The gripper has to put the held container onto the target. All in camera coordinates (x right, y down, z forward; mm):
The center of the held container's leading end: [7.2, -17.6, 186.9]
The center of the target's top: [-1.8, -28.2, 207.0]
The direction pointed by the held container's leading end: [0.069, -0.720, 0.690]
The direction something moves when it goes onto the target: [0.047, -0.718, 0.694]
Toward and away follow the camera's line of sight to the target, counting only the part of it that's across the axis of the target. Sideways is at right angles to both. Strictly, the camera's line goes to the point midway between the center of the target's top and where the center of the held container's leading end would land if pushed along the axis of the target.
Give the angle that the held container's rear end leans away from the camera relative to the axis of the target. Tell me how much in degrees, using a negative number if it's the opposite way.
0

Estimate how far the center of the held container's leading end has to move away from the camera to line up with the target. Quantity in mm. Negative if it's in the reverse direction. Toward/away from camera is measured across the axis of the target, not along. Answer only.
7.4

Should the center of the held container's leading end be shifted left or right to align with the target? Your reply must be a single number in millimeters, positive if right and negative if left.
-9.7

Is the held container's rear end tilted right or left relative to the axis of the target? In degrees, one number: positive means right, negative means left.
-1
